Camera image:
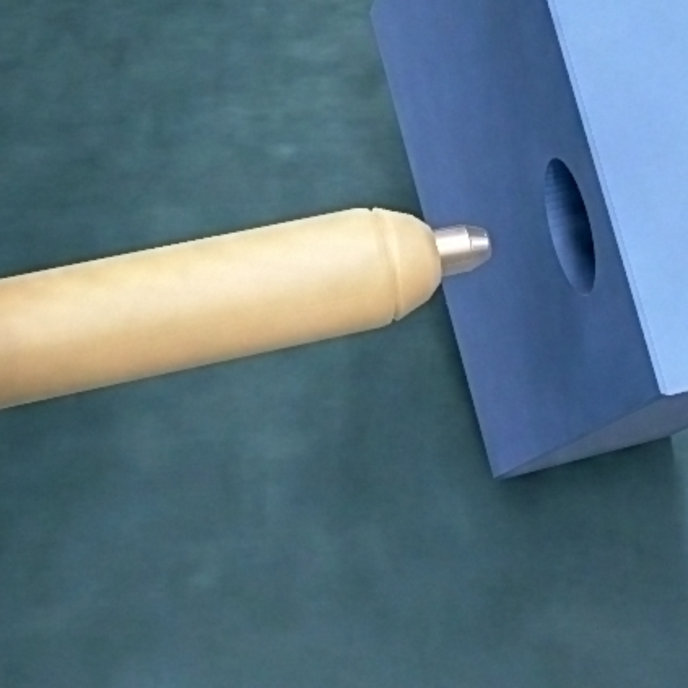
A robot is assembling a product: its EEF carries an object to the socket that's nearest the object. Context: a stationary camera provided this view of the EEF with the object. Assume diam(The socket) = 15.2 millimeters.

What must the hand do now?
It's lined up and straight, so slide it straight in.

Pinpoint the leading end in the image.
(488, 243)

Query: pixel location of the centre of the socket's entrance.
(569, 226)

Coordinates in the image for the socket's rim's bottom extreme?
(585, 295)

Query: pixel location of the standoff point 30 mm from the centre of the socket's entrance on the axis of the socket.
(301, 288)

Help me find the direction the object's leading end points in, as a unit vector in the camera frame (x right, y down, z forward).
[0.95, -0.18, 0.24]

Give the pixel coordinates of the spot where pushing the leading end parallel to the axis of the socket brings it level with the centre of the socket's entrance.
(569, 224)

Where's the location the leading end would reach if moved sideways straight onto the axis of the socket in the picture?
(487, 245)

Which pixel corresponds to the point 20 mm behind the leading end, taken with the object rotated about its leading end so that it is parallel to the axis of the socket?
(307, 284)

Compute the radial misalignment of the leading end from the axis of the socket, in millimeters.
0.5
